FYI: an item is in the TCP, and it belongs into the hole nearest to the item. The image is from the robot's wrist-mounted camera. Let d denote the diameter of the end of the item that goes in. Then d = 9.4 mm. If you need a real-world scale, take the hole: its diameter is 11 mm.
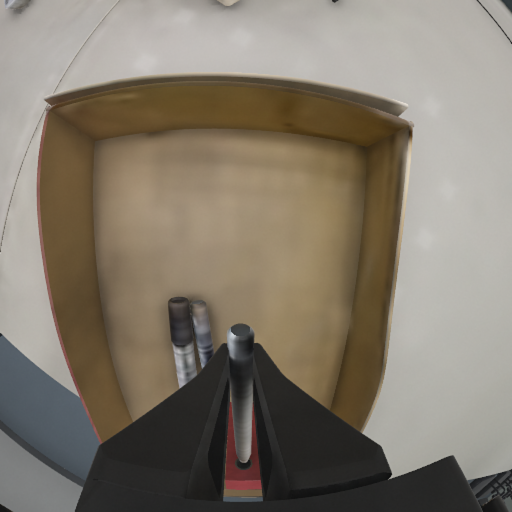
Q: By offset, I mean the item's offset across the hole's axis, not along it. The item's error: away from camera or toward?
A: Away from the camera.
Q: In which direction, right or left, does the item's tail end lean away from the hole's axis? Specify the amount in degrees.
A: 0 degrees
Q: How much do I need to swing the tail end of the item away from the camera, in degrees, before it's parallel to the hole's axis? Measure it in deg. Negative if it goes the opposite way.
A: 13
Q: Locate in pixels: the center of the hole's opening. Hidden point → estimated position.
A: (243, 463)
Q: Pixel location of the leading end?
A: (243, 459)
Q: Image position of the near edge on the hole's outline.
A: (243, 468)
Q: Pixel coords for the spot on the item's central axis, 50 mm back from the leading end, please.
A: (243, 434)
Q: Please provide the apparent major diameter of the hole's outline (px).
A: 15 px
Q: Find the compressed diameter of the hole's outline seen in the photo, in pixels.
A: 11 px
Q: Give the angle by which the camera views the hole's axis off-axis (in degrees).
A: 32 degrees
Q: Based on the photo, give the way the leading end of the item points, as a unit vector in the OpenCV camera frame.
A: [-0.02, 0.91, 0.42]
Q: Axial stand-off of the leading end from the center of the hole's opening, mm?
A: 1.7 mm
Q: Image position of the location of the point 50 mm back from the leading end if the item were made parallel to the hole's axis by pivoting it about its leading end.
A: (242, 420)
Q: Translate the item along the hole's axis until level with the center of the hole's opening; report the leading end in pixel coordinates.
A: (243, 460)
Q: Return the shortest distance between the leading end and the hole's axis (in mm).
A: 2.3 mm
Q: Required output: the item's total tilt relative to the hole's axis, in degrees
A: 13 degrees
